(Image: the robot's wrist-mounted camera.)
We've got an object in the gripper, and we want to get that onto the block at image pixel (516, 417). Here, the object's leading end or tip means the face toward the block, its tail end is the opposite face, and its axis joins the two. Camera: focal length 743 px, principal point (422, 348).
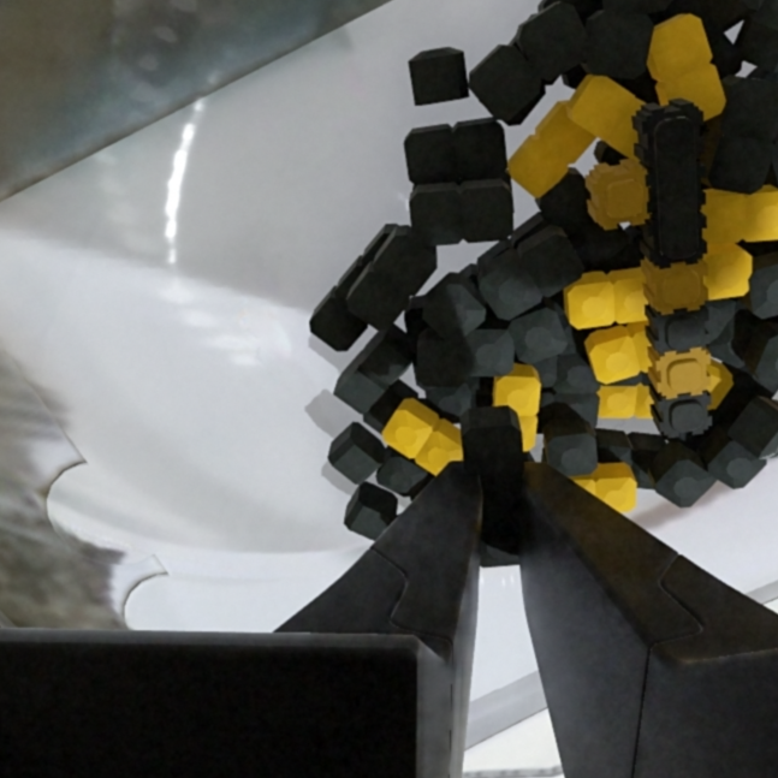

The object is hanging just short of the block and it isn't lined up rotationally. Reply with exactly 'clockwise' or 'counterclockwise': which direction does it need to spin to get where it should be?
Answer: clockwise
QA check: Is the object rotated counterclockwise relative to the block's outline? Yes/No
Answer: Yes
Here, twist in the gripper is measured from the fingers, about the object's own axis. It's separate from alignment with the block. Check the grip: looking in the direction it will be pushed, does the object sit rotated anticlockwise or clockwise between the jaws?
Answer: It sits rotated anticlockwise between the jaws.
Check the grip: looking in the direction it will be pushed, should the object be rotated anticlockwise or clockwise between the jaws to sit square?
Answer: It should be rotated clockwise between the jaws.
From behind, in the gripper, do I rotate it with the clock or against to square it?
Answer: with
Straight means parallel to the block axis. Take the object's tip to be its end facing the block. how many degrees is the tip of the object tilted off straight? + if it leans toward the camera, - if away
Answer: -2.7°
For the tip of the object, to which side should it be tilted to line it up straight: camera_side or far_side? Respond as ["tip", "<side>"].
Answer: ["tip", "camera_side"]
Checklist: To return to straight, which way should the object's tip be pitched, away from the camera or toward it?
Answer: The tip should be pitched 2.7° toward the camera.
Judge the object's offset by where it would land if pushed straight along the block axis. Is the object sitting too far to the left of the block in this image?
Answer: Yes
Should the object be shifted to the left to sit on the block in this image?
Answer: No
